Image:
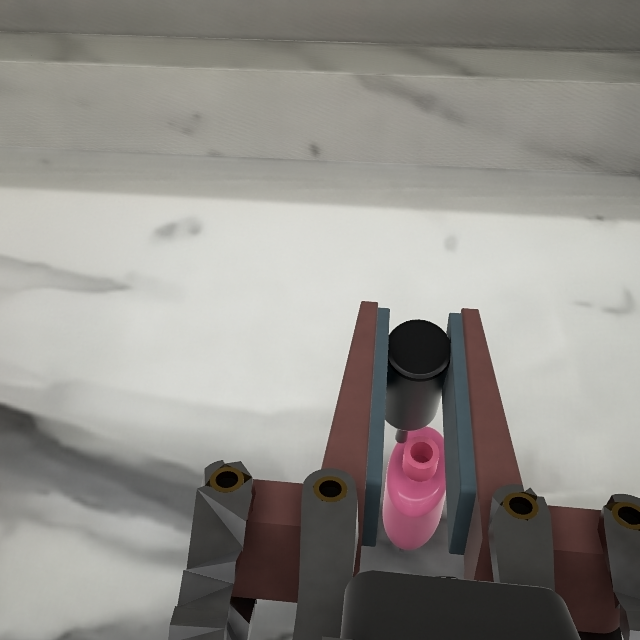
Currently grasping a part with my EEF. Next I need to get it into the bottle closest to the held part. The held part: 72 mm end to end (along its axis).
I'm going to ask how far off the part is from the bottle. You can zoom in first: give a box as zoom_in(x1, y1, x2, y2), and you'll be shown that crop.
zoom_in(330, 370, 450, 490)
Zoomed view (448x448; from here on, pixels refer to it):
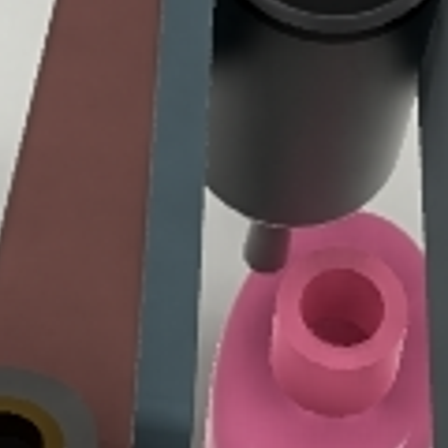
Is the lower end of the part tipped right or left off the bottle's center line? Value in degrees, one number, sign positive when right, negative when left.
-2
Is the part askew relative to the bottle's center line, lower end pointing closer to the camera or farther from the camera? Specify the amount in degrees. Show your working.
If it were straight, the part would be seen about 25° from end-on
It's seen about 17° from end-on
Its upper end leans 25 - 17 = 8° closer to the camera, so its lower end points farther from the camera
Answer: farther, 8 deg
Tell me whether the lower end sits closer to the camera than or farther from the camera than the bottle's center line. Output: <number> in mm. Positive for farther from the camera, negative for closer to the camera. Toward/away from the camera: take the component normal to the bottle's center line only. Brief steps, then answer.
Lower end at (266, 252), bottle at (342, 307)
Gap along the axis ≈ 1.0 mm
Pushed straight in, it lands at (265, 256)
Its miss has a component of 38.1 px farther from the camera
Scale that way ≈ 10.81 px/mm
Offset = 38.1 / 10.81 = 3.5 mm
Answer: 3.5
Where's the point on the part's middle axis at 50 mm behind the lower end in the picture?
(307, 43)
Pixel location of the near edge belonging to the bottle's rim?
(337, 346)
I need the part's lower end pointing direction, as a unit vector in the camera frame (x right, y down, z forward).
[0.04, 0.43, 0.90]
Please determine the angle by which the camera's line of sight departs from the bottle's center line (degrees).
24 deg
